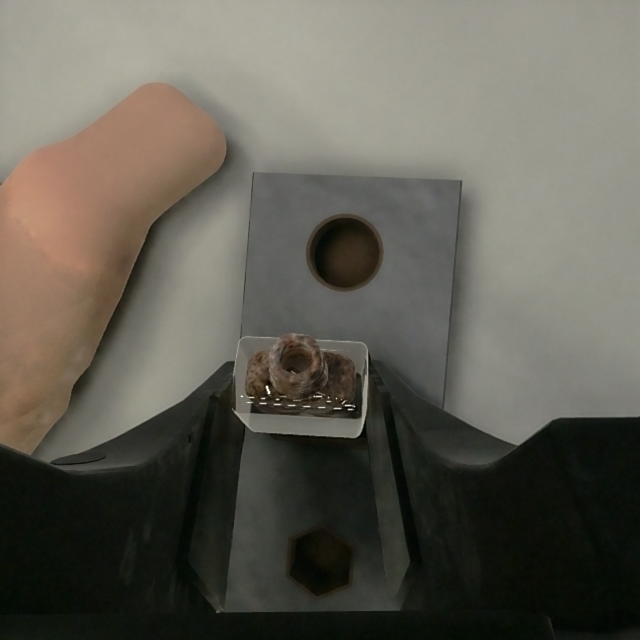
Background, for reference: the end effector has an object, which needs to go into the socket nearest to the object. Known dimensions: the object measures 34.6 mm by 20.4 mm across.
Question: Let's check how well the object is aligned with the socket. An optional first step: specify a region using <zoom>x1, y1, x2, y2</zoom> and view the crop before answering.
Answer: <zoom>220, 290, 480, 550</zoom>
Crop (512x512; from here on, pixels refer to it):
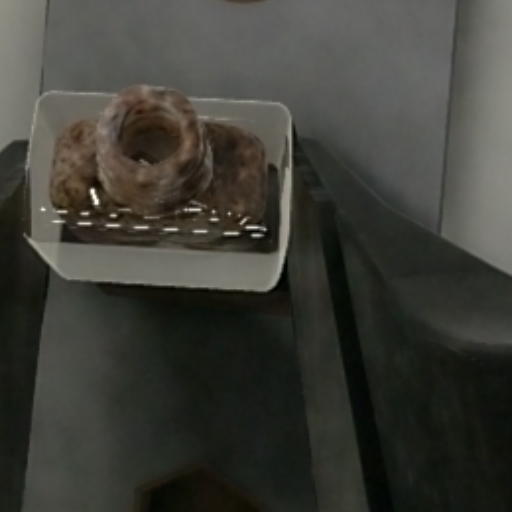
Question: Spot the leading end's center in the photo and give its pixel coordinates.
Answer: (170, 222)
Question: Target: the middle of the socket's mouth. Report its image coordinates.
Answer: (220, 231)
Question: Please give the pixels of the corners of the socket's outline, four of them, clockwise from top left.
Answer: (116, 152), (338, 173), (327, 313), (106, 287)
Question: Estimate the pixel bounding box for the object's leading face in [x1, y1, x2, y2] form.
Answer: [56, 156, 281, 293]
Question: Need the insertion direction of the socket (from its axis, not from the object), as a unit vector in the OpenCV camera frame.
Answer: [0.14, 0.00, 0.99]
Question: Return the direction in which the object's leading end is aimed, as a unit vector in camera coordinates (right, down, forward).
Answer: [0.03, 0.38, 0.92]
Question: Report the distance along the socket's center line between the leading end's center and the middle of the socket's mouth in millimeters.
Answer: Unclear from nearly end-on: about 3 to 20 mm. A look from the side would help.
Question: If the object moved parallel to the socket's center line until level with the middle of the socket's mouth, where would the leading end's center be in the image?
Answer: (179, 214)
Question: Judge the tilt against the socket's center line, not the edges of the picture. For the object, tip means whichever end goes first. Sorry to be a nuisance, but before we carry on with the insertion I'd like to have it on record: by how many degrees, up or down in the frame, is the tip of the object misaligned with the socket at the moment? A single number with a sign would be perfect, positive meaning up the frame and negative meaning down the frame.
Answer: -23°
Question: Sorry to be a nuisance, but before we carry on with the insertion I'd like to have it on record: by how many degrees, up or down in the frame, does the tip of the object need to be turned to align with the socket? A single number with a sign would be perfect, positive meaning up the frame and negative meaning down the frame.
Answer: +23°
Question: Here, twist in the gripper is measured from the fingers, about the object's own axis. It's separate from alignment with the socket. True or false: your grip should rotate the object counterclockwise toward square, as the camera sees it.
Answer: True
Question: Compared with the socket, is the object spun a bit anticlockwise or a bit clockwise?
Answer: anticlockwise
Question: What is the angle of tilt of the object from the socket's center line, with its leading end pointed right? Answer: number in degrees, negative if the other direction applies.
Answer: -6
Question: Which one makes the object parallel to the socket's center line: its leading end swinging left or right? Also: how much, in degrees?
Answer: right, 6°
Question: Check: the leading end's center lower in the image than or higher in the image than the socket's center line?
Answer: higher
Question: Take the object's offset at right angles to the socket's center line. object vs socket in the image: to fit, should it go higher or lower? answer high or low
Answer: low
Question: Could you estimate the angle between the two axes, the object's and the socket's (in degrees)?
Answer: 23°
